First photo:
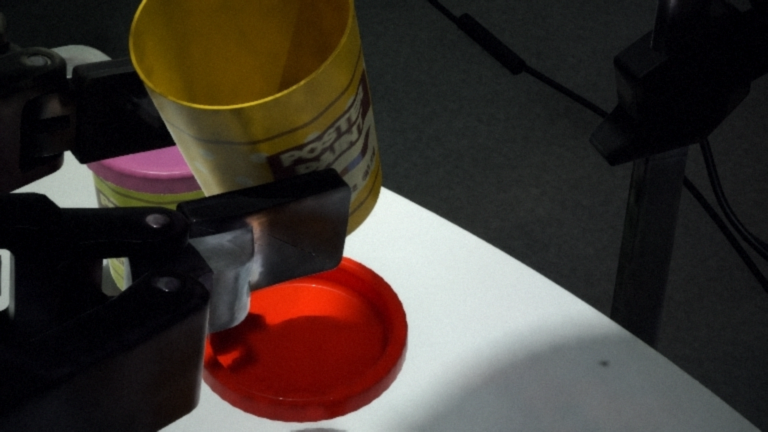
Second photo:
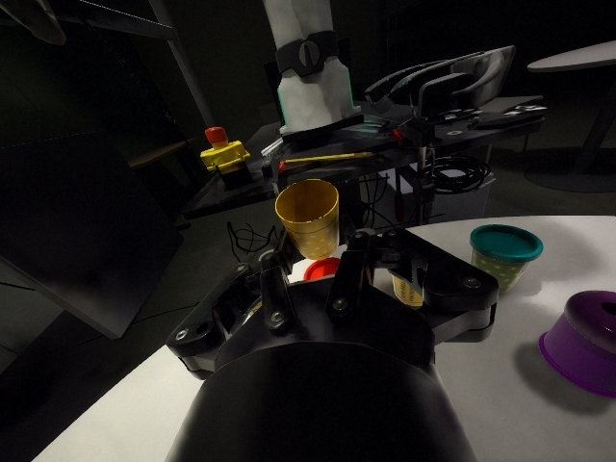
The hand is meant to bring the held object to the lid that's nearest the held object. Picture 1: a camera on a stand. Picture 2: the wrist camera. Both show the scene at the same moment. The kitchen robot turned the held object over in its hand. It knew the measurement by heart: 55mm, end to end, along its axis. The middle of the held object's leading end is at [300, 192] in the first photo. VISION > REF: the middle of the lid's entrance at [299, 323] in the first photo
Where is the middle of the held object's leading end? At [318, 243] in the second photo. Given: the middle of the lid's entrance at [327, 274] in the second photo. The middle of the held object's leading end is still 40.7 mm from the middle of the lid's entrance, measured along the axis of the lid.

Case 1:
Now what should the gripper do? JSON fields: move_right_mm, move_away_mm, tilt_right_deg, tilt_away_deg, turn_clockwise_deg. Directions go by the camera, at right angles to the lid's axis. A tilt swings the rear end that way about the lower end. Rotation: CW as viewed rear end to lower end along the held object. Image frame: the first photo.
{"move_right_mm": -0.3, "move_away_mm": -0.7, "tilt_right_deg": 12, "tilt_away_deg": 9, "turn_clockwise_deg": 0}
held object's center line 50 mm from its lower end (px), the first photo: [247, 39]
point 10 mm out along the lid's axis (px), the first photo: [299, 292]
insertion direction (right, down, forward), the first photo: [-0.03, 0.73, 0.68]
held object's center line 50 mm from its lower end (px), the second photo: [307, 204]
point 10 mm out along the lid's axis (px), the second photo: [325, 267]
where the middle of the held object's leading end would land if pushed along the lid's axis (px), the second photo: [326, 273]
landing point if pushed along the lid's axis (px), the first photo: [300, 320]

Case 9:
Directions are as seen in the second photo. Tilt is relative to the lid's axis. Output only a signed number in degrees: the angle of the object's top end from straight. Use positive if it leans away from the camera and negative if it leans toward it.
-15.2

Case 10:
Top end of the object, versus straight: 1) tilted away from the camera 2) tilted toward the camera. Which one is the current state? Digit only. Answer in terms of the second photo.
2
